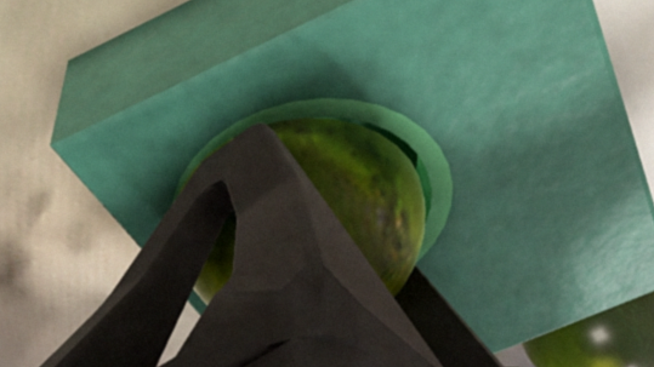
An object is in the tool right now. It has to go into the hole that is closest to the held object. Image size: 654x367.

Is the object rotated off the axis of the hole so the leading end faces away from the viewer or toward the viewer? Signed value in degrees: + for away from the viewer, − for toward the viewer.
1

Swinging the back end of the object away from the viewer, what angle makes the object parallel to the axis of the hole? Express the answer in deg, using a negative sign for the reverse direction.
1

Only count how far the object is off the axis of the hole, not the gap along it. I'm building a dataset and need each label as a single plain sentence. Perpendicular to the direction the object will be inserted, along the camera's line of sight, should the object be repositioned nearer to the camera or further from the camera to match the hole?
It should be repositioned further from the camera.

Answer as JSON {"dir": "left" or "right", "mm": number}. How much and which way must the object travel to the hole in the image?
{"dir": "right", "mm": 3}

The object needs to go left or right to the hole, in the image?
Right

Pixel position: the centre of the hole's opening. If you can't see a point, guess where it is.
(314, 212)

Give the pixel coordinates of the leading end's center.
(299, 217)

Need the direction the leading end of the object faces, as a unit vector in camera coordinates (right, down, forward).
[-0.13, -0.59, 0.79]

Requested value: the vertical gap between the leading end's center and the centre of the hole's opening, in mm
7

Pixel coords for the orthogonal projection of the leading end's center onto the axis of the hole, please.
(318, 238)

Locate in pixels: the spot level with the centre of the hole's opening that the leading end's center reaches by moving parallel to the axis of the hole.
(296, 192)
